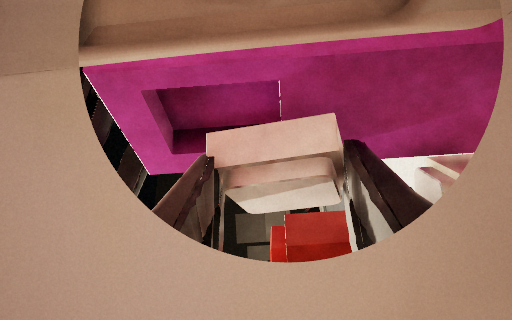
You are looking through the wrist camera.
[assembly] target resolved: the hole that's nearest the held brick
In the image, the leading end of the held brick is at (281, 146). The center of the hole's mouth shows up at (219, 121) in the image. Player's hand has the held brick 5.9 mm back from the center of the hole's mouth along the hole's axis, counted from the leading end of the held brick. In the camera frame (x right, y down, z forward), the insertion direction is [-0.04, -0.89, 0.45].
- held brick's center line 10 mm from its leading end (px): (284, 181)
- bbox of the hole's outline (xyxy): [140, 79, 282, 154]
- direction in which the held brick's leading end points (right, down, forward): [-0.05, -0.93, 0.35]
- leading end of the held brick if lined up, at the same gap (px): (219, 141)
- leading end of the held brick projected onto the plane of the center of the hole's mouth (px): (280, 127)

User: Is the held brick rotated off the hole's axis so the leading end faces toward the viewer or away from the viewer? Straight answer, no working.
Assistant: toward

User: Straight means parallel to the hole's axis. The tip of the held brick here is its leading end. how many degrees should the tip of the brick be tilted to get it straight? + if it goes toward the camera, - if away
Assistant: -6°

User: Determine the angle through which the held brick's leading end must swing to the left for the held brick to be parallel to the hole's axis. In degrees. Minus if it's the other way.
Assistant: -1

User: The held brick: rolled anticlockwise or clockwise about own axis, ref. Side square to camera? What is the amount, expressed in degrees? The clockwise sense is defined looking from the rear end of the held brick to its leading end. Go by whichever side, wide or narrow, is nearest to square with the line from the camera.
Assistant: anticlockwise, 10°

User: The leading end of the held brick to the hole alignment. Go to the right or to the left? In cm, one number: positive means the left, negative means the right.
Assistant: 1.6

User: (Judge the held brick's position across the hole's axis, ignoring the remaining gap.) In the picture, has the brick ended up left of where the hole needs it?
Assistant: No

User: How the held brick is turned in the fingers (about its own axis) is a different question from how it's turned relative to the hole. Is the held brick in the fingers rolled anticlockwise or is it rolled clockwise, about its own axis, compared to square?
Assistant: anticlockwise

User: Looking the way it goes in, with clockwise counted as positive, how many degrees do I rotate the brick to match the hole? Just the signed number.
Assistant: +11

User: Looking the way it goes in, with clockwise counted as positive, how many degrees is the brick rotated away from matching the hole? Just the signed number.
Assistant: -11

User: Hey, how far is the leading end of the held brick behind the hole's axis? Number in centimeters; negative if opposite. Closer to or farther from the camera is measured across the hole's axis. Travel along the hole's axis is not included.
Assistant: 0.4

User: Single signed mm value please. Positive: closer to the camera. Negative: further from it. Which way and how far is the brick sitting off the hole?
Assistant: -4
